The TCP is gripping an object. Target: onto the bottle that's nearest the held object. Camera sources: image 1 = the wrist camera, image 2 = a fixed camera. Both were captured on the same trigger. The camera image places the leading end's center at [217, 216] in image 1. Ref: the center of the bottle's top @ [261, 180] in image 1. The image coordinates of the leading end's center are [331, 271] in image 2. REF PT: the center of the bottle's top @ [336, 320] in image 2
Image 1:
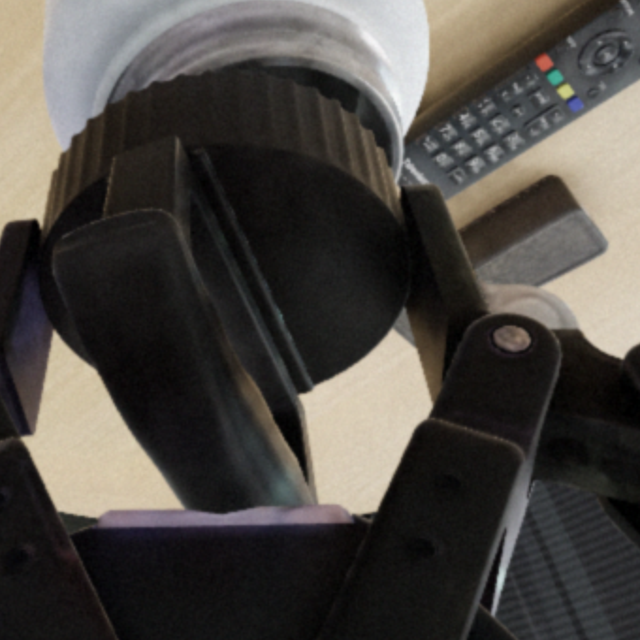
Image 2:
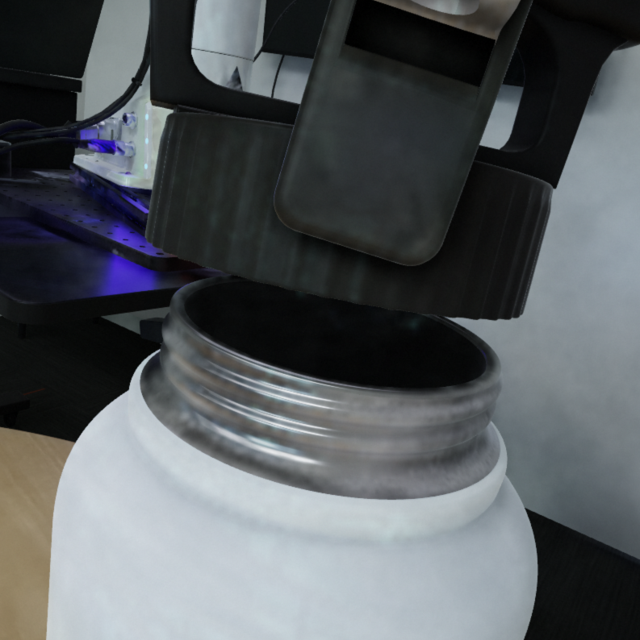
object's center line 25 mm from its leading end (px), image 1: [221, 308]
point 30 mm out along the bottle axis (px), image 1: [290, 285]
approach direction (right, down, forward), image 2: [-0.17, 0.92, 0.35]
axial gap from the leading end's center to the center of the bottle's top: 6 mm
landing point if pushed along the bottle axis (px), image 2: [325, 303]
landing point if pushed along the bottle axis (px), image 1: [213, 196]

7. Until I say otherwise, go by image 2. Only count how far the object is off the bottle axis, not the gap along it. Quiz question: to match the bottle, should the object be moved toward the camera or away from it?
Toward it

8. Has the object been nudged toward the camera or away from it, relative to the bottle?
Away from it

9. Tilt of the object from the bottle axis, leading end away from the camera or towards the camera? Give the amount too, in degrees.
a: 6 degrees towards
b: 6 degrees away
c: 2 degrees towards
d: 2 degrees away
a

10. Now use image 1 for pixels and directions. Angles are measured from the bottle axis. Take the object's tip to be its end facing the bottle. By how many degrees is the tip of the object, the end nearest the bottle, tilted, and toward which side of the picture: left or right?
6° to the right
